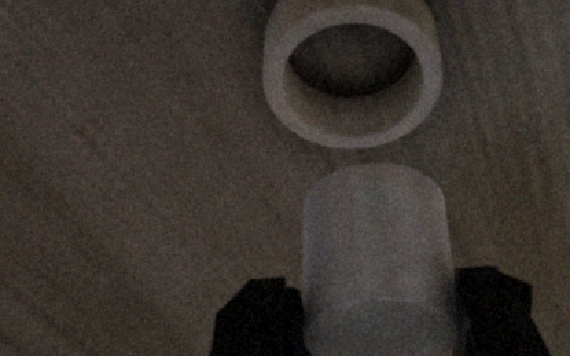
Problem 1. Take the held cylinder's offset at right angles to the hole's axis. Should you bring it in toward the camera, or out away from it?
In toward the camera

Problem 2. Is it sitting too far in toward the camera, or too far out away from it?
Too far out away from it

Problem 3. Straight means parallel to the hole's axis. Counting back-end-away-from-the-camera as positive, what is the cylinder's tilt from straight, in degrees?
5 degrees

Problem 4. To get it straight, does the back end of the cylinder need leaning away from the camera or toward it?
Toward the camera

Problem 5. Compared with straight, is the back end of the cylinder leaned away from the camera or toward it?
Away from the camera

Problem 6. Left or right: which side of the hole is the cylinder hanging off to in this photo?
right
